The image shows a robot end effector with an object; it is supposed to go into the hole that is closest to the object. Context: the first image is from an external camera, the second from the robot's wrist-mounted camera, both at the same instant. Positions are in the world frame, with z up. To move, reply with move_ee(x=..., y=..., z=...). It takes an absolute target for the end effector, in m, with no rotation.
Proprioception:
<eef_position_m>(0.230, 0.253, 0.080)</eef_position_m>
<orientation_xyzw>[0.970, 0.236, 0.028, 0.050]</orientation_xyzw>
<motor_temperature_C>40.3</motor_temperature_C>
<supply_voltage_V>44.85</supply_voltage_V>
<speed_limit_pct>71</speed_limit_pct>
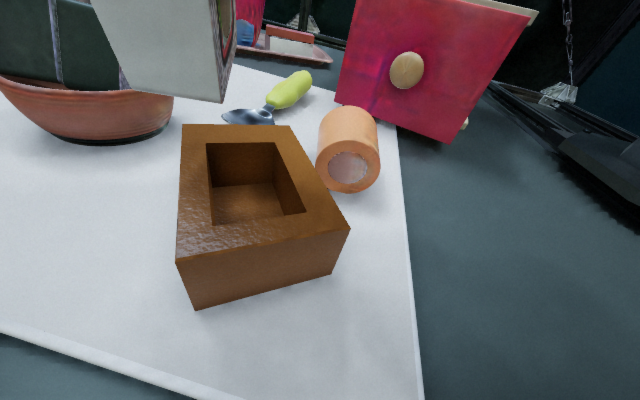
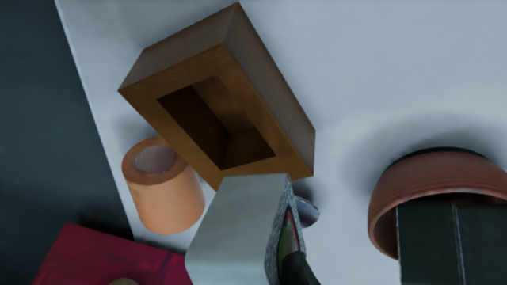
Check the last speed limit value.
71%
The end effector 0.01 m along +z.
move_ee(x=0.230, y=0.253, z=0.090)
